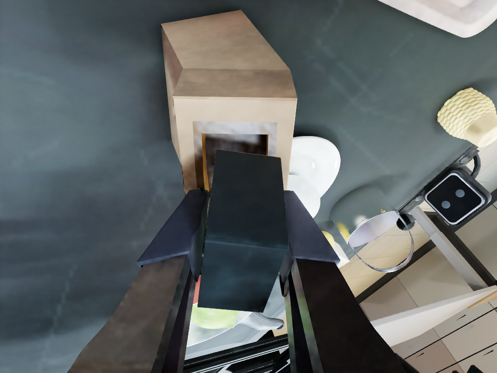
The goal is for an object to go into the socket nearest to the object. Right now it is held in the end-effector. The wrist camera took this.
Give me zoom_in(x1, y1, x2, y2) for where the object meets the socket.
zoom_in(90, 80, 330, 320)
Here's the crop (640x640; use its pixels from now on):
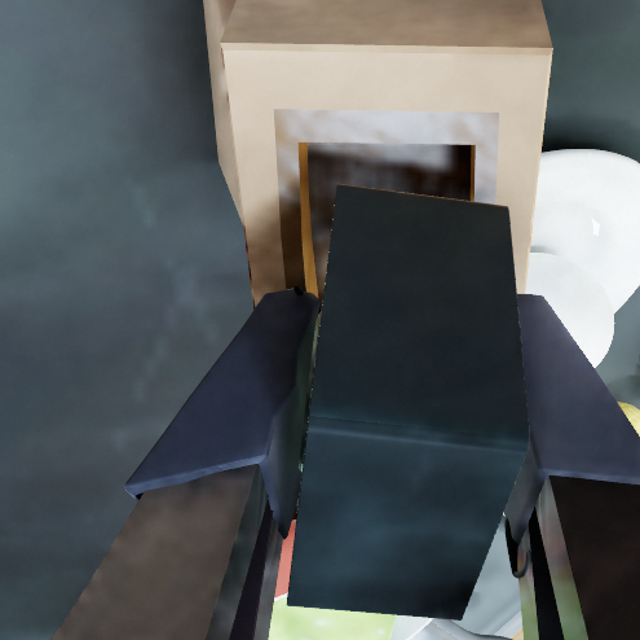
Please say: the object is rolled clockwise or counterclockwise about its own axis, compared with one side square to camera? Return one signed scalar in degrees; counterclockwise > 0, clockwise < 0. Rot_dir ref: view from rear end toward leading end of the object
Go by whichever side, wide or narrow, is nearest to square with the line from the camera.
-7
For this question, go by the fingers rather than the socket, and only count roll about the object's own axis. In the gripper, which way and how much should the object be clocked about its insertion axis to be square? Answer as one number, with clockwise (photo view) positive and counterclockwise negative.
-7°
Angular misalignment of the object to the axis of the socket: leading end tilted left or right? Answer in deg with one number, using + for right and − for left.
0
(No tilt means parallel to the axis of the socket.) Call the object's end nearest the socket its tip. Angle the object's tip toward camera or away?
away
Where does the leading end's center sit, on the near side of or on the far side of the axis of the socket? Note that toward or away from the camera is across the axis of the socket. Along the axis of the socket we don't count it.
Far side
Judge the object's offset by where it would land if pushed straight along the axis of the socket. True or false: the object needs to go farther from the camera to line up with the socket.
False
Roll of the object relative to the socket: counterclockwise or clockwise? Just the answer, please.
Clockwise
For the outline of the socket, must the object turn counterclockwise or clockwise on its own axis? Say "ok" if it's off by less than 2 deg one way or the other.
Counterclockwise
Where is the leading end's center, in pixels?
(402, 295)
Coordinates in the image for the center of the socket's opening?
(387, 263)
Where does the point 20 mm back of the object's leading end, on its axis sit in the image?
(398, 413)
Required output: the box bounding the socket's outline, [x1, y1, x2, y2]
[294, 142, 479, 364]
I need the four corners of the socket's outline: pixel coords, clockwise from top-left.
(294, 142), (479, 144), (465, 364), (311, 362)
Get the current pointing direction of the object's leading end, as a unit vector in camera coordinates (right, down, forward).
[0.01, -0.69, 0.73]
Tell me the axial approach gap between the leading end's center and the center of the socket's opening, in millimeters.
5 mm
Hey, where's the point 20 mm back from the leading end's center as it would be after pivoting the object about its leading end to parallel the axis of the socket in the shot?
(399, 404)
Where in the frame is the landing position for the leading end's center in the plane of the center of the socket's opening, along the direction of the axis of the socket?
(402, 273)
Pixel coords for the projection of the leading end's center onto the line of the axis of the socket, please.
(386, 286)
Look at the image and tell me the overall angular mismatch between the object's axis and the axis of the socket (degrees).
4 deg
